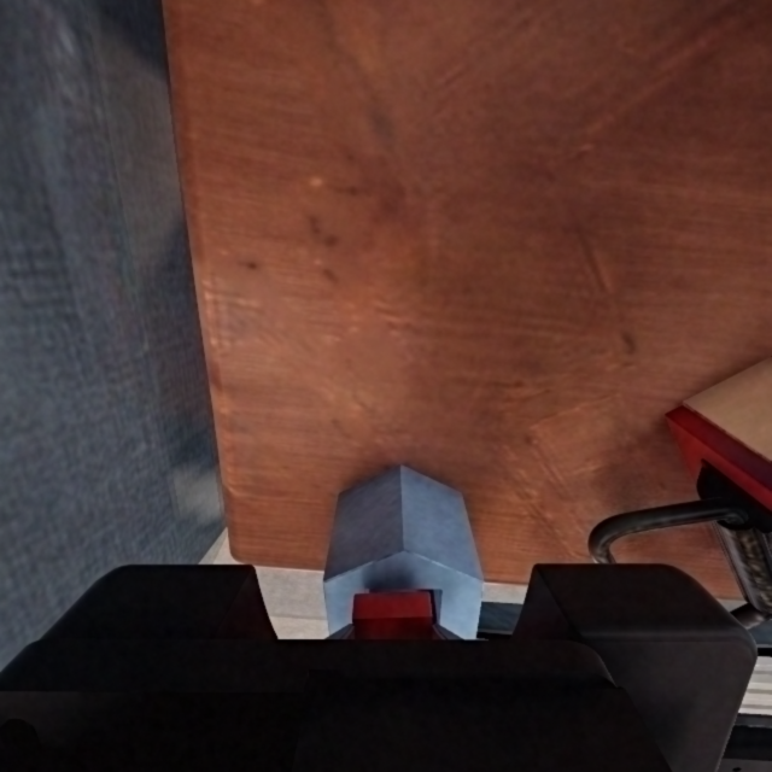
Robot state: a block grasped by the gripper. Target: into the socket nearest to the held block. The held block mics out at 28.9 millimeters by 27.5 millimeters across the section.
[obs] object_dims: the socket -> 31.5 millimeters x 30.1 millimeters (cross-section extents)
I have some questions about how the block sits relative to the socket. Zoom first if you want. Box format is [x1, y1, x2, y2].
[290, 500, 470, 680]
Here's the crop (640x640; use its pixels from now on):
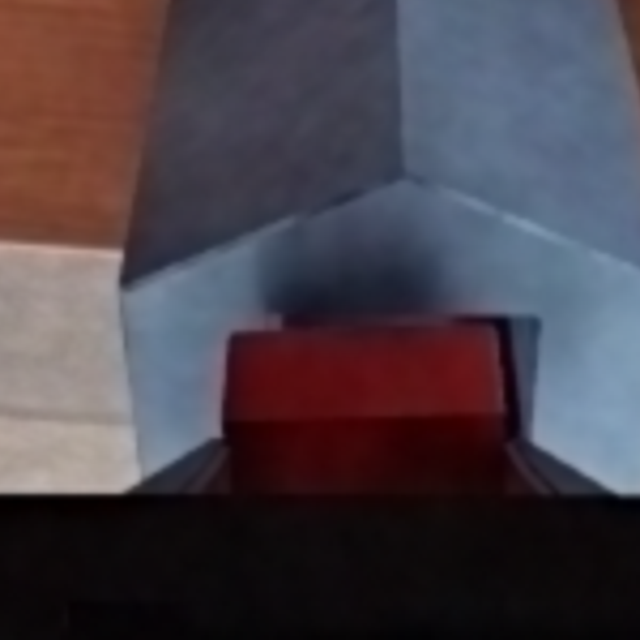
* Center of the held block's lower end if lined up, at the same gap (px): (402, 451)
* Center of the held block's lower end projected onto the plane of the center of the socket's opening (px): (367, 356)
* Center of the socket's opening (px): (401, 401)
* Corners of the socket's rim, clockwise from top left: (263, 314), (541, 315), (528, 480), (272, 479)
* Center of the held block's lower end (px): (367, 406)
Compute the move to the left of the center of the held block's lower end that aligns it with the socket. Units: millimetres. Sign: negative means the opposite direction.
-4
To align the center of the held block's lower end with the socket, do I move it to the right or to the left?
Right
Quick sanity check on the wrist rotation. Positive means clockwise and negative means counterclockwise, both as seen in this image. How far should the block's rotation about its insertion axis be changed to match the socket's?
3°
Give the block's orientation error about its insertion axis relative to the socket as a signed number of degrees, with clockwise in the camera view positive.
-3°
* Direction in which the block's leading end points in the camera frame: [0.01, -0.42, 0.91]
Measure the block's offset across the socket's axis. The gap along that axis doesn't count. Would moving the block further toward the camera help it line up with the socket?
No
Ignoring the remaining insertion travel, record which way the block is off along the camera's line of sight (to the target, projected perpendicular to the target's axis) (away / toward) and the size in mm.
Toward, 8 mm
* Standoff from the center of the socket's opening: 6 mm
